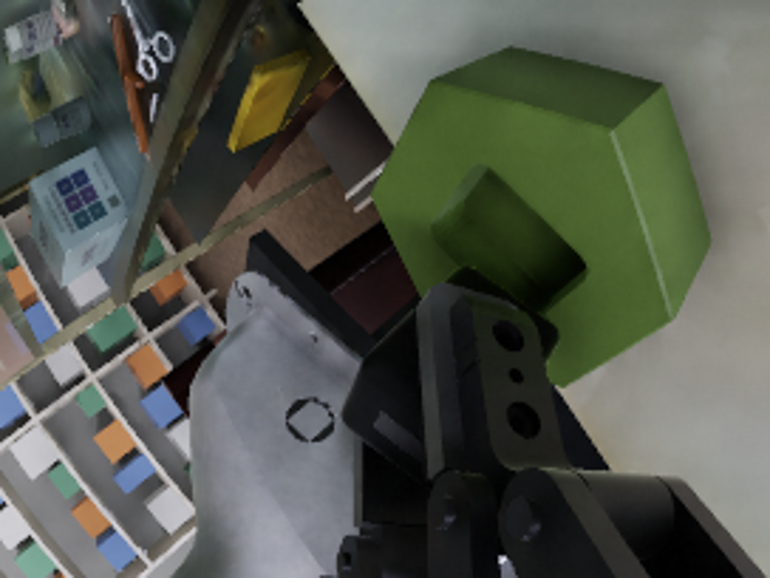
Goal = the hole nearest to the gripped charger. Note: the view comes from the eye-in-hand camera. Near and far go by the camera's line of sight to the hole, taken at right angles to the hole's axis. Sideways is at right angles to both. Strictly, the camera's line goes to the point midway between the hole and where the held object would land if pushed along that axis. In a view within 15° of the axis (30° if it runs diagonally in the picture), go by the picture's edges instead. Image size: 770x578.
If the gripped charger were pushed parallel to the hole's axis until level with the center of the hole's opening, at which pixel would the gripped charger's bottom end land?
(507, 311)
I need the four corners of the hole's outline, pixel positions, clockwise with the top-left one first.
(478, 156), (595, 271), (523, 330), (425, 232)
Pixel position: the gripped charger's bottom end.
(495, 324)
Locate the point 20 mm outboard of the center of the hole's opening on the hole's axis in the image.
(452, 297)
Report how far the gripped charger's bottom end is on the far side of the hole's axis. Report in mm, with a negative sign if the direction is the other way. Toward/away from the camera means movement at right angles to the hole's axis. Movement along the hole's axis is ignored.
14
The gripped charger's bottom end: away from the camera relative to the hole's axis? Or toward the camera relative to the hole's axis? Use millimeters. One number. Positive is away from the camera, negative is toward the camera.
14
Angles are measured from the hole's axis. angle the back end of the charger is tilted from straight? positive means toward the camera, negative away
+10°
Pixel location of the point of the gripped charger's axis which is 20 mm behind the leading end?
(456, 372)
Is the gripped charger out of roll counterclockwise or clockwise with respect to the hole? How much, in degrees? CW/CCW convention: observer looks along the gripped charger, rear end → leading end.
10° counterclockwise
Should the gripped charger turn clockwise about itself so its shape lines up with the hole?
Yes
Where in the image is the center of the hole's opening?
(503, 250)
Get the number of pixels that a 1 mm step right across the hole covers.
4.4
